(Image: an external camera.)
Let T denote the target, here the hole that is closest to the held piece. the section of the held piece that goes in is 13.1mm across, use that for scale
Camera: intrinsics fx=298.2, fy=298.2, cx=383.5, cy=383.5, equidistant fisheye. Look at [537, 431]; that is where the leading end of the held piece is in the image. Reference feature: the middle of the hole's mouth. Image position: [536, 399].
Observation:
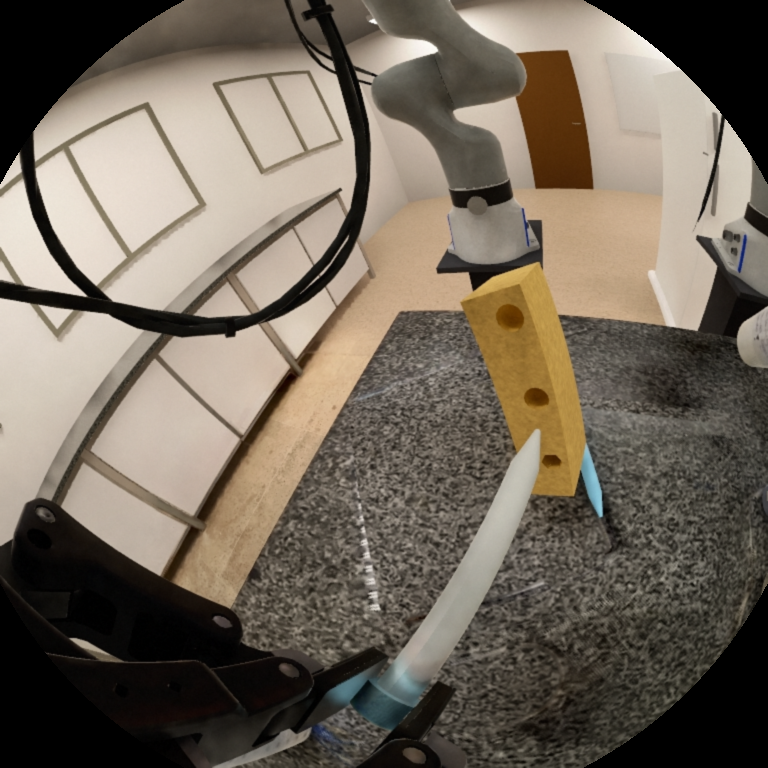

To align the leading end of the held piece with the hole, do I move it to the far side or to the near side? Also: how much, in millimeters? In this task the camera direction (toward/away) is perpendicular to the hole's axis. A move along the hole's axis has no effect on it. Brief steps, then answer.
Leading end at [537, 431], hole at [536, 399]
Gap along the axis ≈ 29.4 mm
Pushed straight in, it lands at [549, 396]
Its miss has a component of 7.0 px to the near side
Scale that way ≈ 1.47 px/mm
Offset = 7.0 / 1.47 = 4.8 mm
Answer: 4.8 mm to the far side
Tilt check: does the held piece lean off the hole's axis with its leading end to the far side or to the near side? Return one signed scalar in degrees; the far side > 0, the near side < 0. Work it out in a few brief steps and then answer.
If it were straight, the held piece would be seen about 42° from end-on
It's seen about 48° from end-on
Its back end leans 48 - 42 = 6° to the far side, so its leading end points to the near side
Answer: -6
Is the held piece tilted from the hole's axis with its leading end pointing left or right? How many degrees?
2 degrees left
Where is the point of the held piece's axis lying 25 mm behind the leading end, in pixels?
[522, 473]
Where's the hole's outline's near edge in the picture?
[540, 388]
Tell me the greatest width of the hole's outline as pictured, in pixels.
25
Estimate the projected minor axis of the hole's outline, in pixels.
21
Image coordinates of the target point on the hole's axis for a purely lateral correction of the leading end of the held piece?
[522, 432]
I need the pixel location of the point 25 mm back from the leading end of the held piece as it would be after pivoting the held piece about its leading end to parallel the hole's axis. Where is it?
[522, 468]
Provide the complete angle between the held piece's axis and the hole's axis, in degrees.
6
